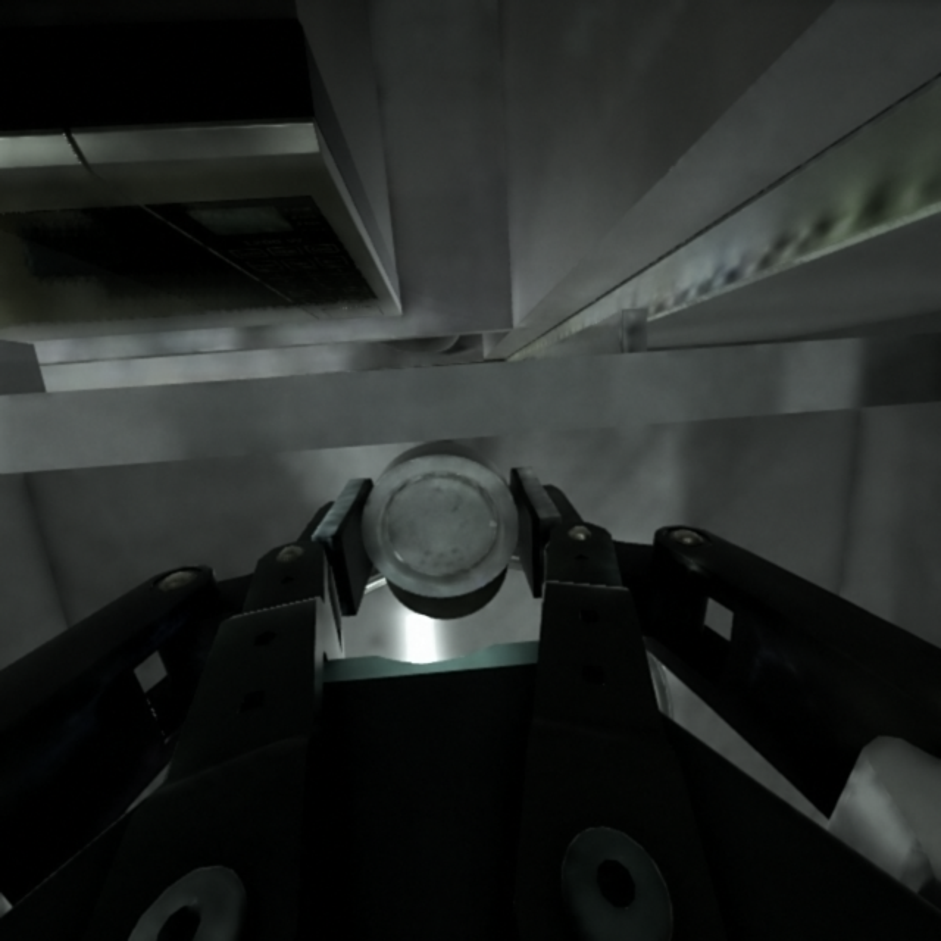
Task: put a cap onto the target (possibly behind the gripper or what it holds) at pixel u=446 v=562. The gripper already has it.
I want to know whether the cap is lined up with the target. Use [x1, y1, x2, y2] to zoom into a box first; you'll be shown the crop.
[260, 270, 670, 680]
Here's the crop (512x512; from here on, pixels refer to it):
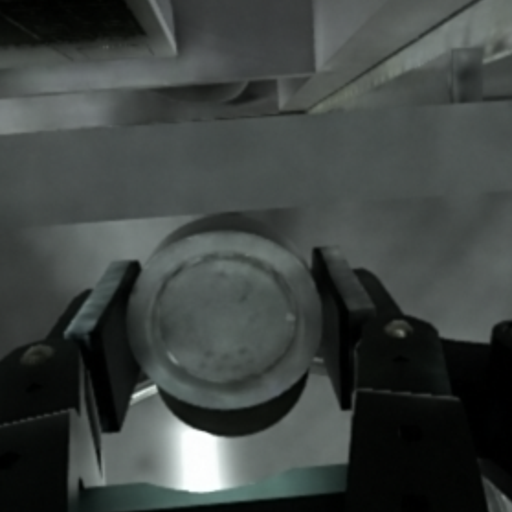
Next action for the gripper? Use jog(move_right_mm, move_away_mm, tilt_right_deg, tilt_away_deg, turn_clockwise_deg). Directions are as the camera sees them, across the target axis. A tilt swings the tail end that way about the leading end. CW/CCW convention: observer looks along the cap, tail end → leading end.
jog(1.1, 20.4, 1, -8, 0)
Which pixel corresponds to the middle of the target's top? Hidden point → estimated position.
(231,365)
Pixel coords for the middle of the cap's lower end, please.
(227,300)
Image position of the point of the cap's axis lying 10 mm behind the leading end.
(226,320)
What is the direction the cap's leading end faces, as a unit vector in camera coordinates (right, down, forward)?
[-0.05, -0.32, 0.95]
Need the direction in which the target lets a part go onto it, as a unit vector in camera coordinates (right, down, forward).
[-0.07, -0.18, 0.98]
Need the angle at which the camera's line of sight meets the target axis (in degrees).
24°
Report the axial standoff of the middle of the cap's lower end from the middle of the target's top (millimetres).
9.9 mm
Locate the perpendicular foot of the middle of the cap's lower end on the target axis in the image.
(232,383)
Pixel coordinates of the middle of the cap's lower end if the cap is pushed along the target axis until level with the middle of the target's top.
(227,289)
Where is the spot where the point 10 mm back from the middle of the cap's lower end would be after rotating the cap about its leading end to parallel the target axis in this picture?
(227,313)
